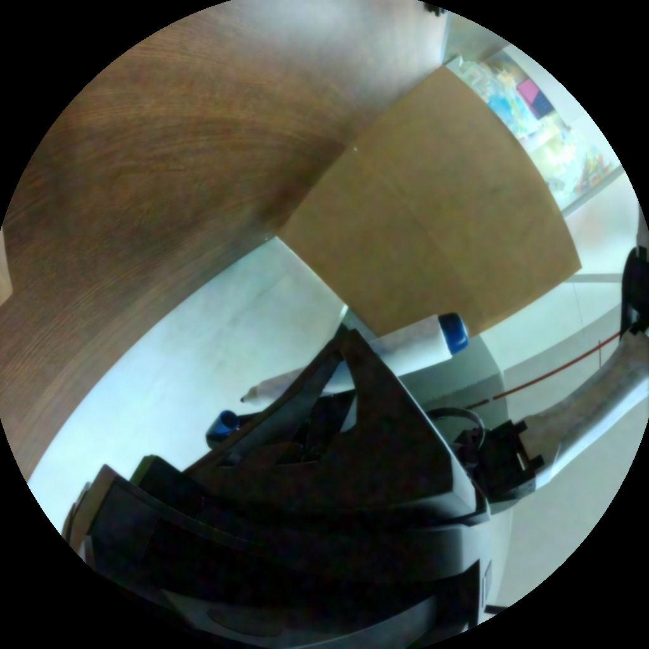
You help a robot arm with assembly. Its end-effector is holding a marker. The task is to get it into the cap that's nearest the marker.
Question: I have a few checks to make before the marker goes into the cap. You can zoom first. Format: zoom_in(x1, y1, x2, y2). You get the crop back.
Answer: zoom_in(180, 360, 280, 460)
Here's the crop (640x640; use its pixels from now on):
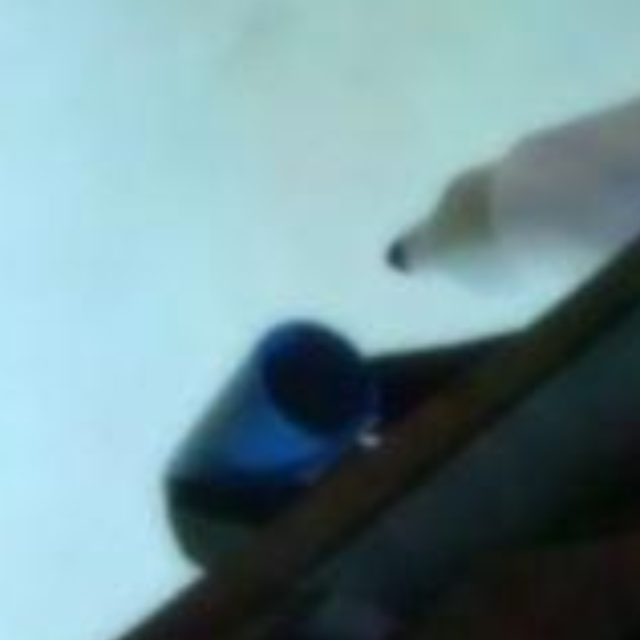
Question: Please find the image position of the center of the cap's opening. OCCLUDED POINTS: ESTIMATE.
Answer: [316, 380]
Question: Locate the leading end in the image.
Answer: [392, 258]
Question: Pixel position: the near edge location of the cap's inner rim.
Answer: [282, 417]
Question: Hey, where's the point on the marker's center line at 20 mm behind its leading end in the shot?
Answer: [509, 229]
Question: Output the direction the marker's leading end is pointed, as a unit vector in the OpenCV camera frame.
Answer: [-0.78, 0.36, 0.51]
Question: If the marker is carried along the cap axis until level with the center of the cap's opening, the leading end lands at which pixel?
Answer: [306, 354]
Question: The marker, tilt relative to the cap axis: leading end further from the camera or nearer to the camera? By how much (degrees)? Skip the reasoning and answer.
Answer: 10° further
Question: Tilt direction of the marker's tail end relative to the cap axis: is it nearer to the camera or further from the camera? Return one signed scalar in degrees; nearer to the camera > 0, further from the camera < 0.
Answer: 10
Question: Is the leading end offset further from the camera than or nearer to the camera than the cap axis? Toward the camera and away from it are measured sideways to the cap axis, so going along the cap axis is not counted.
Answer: Further
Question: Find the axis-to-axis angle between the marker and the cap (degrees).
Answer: 20
